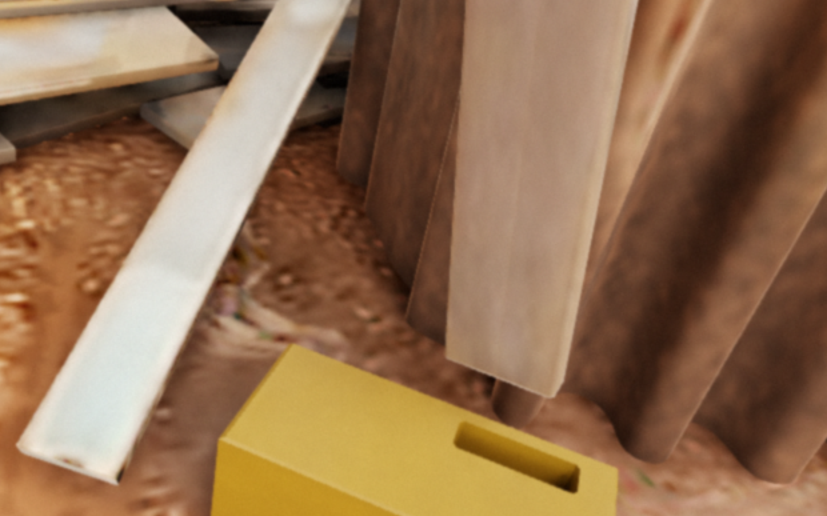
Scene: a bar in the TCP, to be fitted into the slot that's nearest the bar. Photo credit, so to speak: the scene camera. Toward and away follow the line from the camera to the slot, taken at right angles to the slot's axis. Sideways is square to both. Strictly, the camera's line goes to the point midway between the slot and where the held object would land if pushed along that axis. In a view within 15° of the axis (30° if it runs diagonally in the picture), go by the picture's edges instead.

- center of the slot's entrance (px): (516, 456)
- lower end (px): (502, 367)
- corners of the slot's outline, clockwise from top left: (460, 419), (580, 466), (577, 495), (451, 445)
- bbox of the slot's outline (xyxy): [451, 419, 580, 495]
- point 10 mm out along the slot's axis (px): (535, 415)
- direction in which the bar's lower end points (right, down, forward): [0.03, 0.81, 0.58]
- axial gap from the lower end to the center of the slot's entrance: 0.0072 m
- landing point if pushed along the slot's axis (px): (491, 396)
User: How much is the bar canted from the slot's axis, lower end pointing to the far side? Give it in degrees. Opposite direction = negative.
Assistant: 6
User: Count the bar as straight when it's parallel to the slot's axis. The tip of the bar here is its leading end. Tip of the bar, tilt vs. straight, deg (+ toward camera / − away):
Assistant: -6°
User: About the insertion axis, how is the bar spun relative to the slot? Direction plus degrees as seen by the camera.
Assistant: CW 13°
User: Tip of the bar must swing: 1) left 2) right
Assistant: 1
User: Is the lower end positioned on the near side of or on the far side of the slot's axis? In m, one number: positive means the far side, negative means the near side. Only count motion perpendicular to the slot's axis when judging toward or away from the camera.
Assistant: 0.0119
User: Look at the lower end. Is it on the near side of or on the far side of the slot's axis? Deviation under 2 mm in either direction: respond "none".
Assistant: far side
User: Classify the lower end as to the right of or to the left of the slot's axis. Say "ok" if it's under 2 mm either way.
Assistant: left
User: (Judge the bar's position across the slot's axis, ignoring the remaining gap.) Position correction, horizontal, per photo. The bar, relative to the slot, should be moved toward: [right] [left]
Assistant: Right
